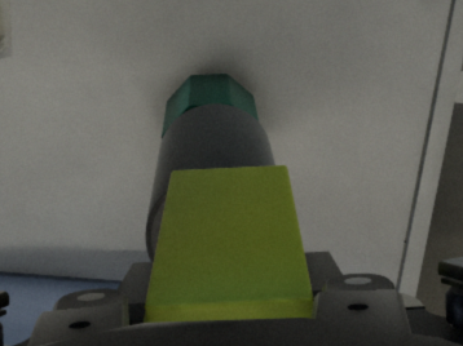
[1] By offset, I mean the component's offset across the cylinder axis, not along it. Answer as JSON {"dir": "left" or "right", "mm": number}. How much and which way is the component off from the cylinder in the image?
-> {"dir": "right", "mm": 4.1}
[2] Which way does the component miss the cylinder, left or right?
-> right
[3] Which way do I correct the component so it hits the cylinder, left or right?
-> left
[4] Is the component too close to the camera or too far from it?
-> Too close
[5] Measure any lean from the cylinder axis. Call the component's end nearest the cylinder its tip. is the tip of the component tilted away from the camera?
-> yes
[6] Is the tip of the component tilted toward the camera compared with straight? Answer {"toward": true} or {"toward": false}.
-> {"toward": false}
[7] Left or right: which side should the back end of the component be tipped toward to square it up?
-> Right
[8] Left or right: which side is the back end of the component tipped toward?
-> Left
